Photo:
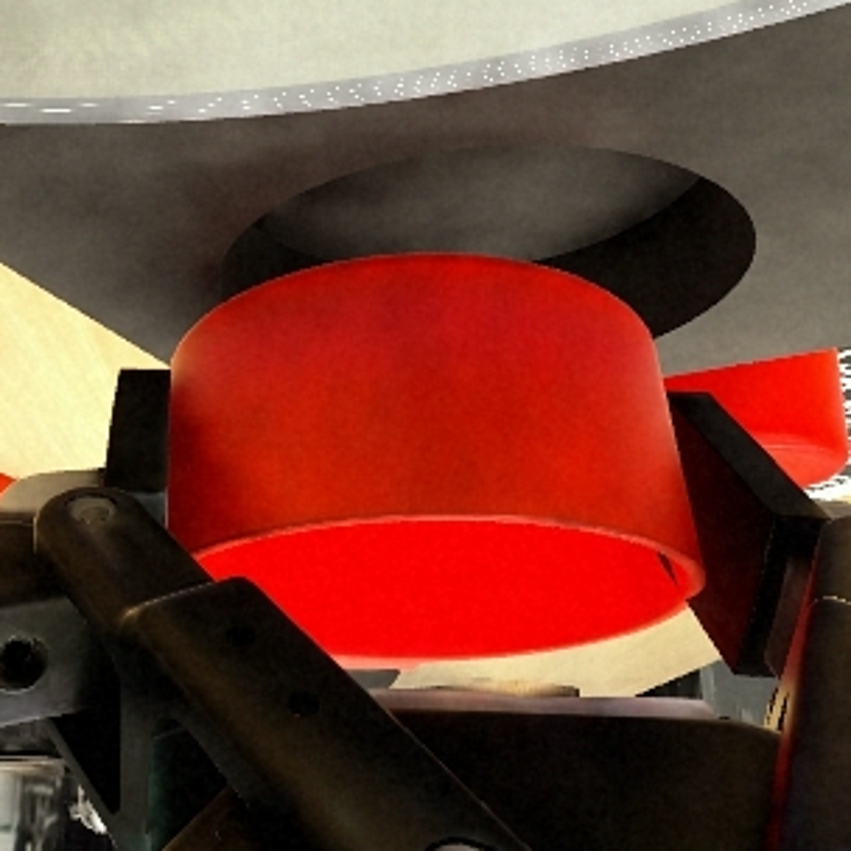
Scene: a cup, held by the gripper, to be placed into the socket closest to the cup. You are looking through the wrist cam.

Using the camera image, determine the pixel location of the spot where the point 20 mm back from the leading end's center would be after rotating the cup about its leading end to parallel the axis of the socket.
[410, 498]

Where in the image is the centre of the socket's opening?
[474, 286]

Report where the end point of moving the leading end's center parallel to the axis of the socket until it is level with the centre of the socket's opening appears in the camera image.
[399, 300]

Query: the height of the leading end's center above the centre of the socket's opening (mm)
11

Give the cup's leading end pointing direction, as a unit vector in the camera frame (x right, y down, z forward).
[0.03, -0.88, 0.47]

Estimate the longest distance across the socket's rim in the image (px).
539

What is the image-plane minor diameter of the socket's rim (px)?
229

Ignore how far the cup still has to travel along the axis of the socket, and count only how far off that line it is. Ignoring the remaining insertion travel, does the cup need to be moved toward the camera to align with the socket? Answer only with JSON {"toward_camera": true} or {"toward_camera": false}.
{"toward_camera": true}

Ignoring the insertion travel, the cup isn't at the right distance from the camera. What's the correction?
Bring it closer to the camera.

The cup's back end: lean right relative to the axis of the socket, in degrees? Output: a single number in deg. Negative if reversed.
0.5

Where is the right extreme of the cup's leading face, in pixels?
[645, 351]

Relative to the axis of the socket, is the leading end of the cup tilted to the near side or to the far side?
far side

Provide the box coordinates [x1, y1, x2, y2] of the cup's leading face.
[173, 244, 646, 454]

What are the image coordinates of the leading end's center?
[403, 368]
